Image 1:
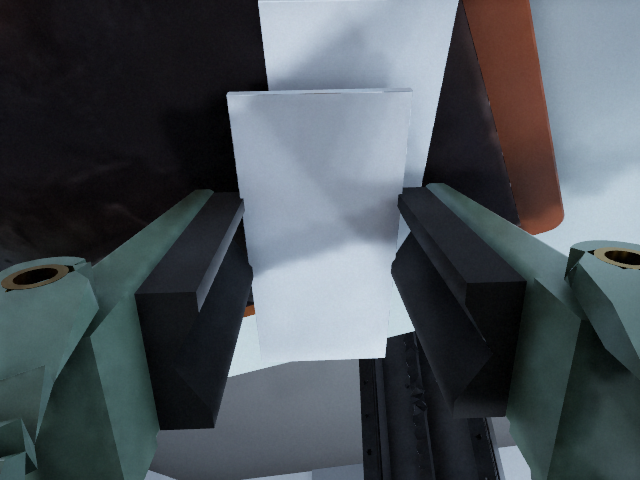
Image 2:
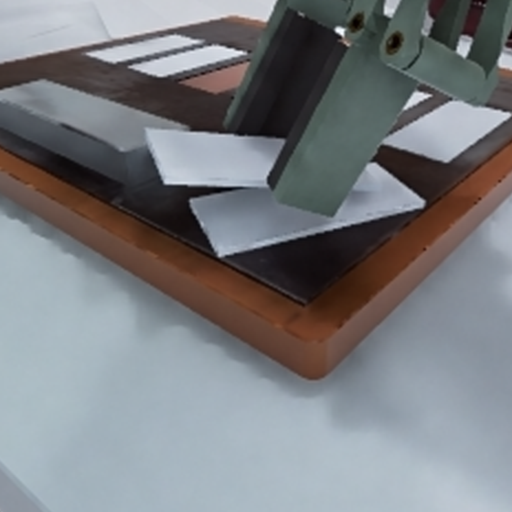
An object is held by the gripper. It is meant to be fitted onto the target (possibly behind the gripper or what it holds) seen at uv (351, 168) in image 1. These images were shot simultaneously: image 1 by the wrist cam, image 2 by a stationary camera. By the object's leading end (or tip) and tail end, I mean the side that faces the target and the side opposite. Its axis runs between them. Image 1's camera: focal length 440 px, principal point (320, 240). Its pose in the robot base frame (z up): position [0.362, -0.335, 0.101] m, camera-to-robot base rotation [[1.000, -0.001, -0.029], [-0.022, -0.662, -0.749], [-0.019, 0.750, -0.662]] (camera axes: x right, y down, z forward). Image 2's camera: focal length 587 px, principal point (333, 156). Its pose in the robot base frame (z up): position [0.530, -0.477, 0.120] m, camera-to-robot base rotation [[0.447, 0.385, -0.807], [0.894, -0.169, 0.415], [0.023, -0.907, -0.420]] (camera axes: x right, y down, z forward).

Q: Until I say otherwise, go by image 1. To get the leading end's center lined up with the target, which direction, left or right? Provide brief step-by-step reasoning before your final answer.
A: Leading end at (321, 248), target at (351, 168)
Gap along the axis ≈ 13.9 mm
Pushed straight on, it lands at (322, 207)
Its miss has a component of 28.5 px left
Scale that way ≈ 4.01 px/mm
Offset = 28.5 / 4.01 = 7.1 mm
Answer: right
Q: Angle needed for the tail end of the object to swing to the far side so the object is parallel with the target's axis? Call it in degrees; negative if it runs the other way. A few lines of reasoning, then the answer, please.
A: If it were straight, the object would be seen about 50° from end-on
It's seen about 36° from end-on
Its tail end leans 50 - 36 = 14° to the near side, so its leading end points to the far side
Answer: 14
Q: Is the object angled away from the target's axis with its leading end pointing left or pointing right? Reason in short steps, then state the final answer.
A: Leading end at (321, 248)
10 mm back along its center line: (323, 274)
If it were straight, that would be at (321, 282)
The difference has a component of 2.8 px right
At about 4.48 px/mm, that's 2.8 / 4.48 = 0.6 mm
Its tail end leans asin(0.6 / 10) = 3° that way, so its leading end points left
Answer: left
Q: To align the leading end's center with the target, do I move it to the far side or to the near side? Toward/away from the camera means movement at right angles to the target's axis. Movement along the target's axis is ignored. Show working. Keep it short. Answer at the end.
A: Image 1: leading end at (321, 248), target at (351, 168)
Image 2: leading end at (264, 163), target at (307, 200)
Let g be the gap along the axis, d the offset away from image 1's camera, and s the offset to the right in image 1
s ≈ -7.1 mm
In image 1 it looks 18.5 mm out along the axis: 0.63 g + 0.77 d + 0.04 s = 18.5
In image 2 it looks 12.6 mm out along the axis: 0.87 g - 0.21 d - 0.44 s = 12.6
Solving: g = 14.0 mm, d = 12.9 mm
Answer: near side
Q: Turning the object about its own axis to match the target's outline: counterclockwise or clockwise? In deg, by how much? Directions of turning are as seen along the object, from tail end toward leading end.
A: counterclockwise, 1 deg
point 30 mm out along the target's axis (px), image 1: (355, 268)
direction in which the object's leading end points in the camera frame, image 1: [-0.04, -0.57, 0.82]
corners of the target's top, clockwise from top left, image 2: (188, 198), (375, 161), (426, 201), (217, 251)
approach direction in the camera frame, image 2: [-0.02, 0.91, 0.42]
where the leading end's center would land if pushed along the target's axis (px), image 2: (265, 198)
